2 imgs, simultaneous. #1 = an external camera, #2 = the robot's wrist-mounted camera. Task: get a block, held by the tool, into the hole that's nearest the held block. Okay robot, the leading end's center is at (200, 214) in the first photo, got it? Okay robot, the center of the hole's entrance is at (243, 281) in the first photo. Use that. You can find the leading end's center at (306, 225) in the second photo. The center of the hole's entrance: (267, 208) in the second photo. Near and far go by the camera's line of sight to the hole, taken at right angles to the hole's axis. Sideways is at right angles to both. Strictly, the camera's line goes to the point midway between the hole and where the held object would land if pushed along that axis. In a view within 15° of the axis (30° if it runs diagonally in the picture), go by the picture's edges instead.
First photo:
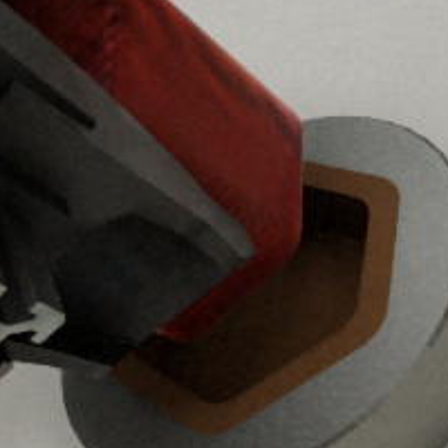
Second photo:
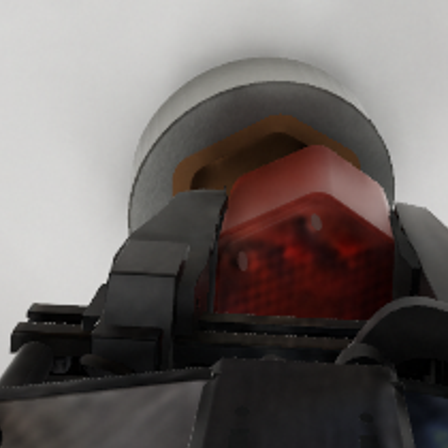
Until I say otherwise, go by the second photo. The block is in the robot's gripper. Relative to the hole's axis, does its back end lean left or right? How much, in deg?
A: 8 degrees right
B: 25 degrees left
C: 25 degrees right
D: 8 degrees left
D
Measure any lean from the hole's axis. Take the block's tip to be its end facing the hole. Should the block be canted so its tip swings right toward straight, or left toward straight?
Left
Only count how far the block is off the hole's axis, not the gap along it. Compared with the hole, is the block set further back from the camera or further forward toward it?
Further back
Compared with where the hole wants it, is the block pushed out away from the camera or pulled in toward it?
Pushed out
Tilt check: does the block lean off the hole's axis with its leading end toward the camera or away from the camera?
away
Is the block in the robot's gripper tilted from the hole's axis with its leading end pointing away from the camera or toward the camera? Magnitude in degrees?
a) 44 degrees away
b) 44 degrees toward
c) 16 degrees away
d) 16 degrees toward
c
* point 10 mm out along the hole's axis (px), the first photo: (212, 241)
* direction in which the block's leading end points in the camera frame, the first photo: [0.60, 0.27, 0.75]
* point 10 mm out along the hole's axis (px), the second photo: (272, 230)
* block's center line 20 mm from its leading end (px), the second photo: (306, 258)
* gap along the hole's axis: 8.9 mm
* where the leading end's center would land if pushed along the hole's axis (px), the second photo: (300, 206)
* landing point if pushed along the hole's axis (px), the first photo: (227, 249)
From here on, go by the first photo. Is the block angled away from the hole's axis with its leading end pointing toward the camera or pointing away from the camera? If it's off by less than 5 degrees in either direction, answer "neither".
away
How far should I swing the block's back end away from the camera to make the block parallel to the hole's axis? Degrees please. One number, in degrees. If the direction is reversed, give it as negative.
11
